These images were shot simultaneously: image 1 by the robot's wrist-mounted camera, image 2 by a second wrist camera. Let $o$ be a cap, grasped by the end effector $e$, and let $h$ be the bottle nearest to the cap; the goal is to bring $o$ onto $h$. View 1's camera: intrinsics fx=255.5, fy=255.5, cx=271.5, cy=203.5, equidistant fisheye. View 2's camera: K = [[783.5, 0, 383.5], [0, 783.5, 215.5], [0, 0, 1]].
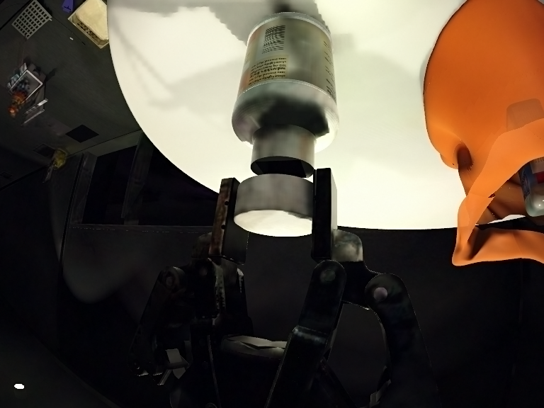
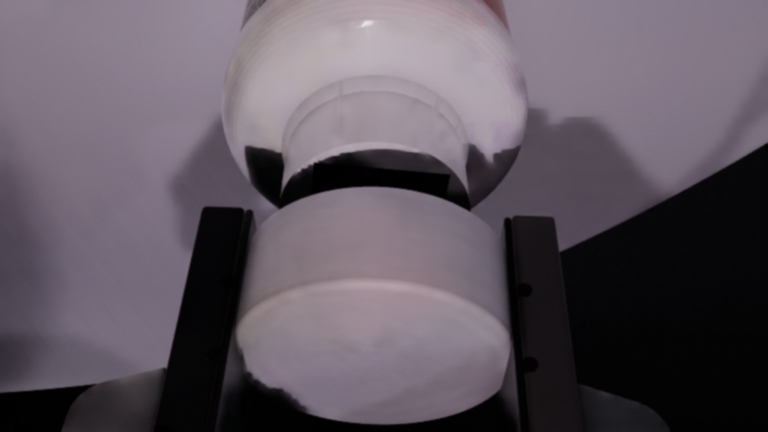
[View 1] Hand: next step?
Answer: Tilt the cap's back end 6° further from the camera, pivoting on its leading end. Then slide it straight on.
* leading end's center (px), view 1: (279, 194)
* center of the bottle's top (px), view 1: (282, 170)
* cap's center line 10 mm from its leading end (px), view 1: (278, 214)
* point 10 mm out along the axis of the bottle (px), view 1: (280, 189)
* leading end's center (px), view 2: (377, 273)
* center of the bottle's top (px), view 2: (374, 216)
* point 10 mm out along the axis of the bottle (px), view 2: (374, 262)
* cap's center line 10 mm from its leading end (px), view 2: (374, 331)
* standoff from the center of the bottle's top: 12.1 mm
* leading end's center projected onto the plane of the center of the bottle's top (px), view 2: (377, 217)
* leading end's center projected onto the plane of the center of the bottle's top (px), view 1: (281, 170)
